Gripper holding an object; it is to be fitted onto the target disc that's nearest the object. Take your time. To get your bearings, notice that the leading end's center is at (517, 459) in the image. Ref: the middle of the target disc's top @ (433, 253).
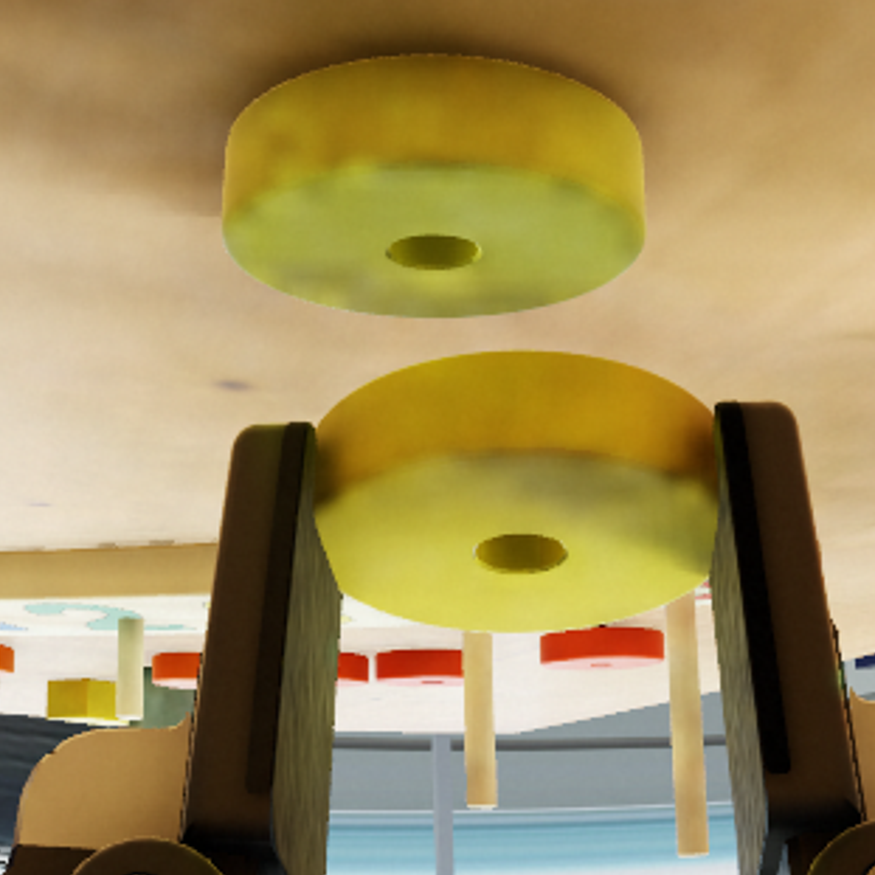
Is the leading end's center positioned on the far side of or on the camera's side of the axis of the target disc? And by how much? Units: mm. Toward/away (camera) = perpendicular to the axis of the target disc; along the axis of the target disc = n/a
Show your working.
Leading end at (517, 459), target disc at (433, 253)
Gap along the axis ≈ 15.2 mm
Pushed straight on, it lands at (514, 295)
Its miss has a component of 42.9 px away from the camera
Scale that way ≈ 4.05 px/mm
Offset = 42.9 / 4.05 = 10.6 mm
Answer: 10.6 mm to the far side
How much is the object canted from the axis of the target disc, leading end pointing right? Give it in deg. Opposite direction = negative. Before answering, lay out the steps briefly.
Leading end at (517, 459)
10 mm back along its center line: (520, 562)
If it were straight, that would be at (520, 572)
The difference has a component of 1.1 px left
At about 11.86 px/mm, that's 1.1 / 11.86 = 0.1 mm
Its back end leans asin(0.1 / 10) = 1° that way, so its leading end points right
Answer: +1
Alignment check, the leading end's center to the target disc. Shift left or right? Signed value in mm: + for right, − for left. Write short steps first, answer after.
Leading end at (517, 459), target disc at (433, 253)
Gap along the axis ≈ 15.2 mm
Pushed straight on, it lands at (514, 295)
Its miss has a component of 80.0 px right
Scale that way ≈ 11.51 px/mm
Offset = 80.0 / 11.51 = 7.0 mm
Answer: -7.0
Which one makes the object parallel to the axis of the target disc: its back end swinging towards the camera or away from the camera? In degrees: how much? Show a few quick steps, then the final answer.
If it were straight, the object would be seen about 76° from end-on
It's seen about 61° from end-on
Its back end leans 76 - 61 = 15° towards the camera, so its leading end points away from the camera
Answer: 15° away
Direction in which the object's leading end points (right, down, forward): [-0.06, -0.77, 0.64]
